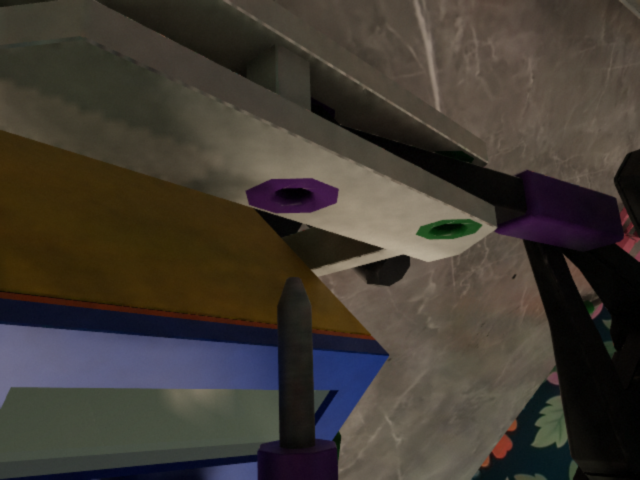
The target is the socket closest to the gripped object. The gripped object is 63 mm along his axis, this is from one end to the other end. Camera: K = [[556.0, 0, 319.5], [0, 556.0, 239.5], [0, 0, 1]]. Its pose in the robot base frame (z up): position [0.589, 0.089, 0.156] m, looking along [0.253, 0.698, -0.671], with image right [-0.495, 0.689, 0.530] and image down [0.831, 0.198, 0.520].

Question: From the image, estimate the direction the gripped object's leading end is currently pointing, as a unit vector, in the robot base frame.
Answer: [-0.76, -0.10, -0.64]
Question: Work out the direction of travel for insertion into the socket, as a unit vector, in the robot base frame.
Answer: [-0.70, 0.00, -0.72]
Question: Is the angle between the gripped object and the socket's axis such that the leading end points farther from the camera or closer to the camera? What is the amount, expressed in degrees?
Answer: closer, 8°
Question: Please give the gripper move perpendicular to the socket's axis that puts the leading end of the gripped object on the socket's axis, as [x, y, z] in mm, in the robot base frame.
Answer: [0.8, 1.3, -0.8]
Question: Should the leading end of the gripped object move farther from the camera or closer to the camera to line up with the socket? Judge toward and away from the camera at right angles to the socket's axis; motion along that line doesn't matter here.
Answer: farther
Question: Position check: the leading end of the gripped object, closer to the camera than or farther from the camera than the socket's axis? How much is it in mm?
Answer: closer, 1.8 mm
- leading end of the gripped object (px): (293, 277)
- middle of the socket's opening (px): (292, 197)
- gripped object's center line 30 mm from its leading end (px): (297, 456)
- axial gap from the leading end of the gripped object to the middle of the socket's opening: 16.0 mm
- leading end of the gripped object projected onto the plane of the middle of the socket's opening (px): (292, 193)
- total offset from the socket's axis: 1.8 mm
